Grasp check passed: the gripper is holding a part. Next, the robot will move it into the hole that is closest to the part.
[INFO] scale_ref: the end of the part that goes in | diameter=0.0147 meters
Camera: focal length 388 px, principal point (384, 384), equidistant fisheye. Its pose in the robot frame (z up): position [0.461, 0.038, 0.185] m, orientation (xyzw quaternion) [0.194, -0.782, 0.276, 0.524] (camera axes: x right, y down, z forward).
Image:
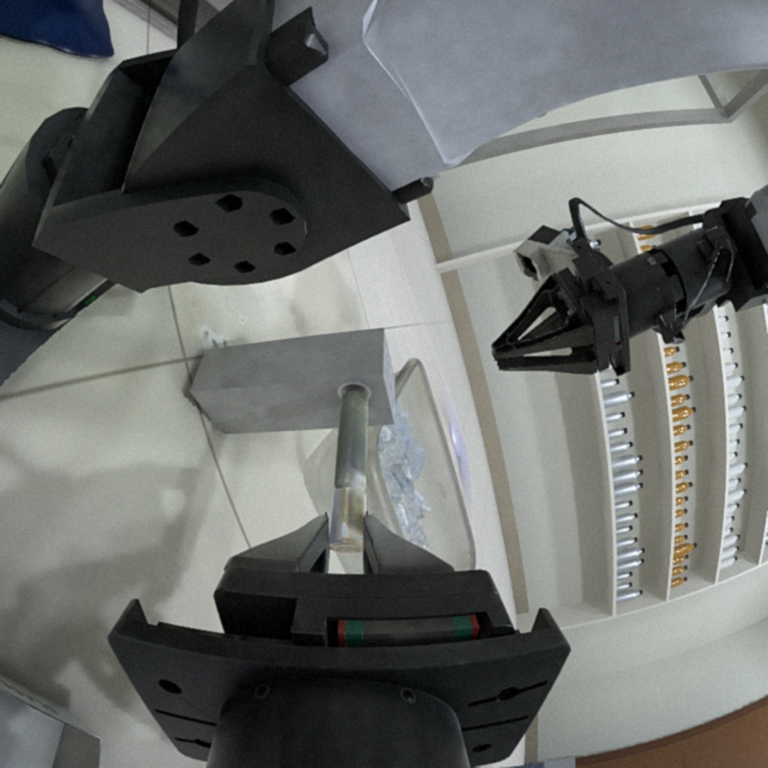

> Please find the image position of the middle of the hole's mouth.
(354, 392)
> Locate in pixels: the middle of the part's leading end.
(354, 398)
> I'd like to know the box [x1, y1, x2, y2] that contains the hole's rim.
[340, 384, 368, 401]
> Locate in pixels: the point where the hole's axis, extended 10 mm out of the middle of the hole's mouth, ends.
(353, 407)
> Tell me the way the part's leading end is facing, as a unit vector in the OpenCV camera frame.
[0.00, -0.75, 0.66]
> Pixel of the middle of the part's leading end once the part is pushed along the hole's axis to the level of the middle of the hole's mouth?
(355, 390)
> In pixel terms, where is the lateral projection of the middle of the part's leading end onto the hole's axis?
(353, 400)
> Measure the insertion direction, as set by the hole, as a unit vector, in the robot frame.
[0.00, -1.00, 0.00]
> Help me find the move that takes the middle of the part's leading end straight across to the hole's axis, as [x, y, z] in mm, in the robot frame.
[-1.7, 0.0, -1.2]
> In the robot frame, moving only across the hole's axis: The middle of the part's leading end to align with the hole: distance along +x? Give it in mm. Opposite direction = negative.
-1.7
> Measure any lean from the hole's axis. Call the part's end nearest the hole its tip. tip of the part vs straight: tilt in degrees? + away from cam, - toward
+2°
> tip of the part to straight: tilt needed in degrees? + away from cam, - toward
-2°
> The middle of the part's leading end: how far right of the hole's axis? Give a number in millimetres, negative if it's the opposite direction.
0.3
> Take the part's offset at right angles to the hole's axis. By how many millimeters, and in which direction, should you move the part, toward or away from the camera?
2.0 mm away from the camera
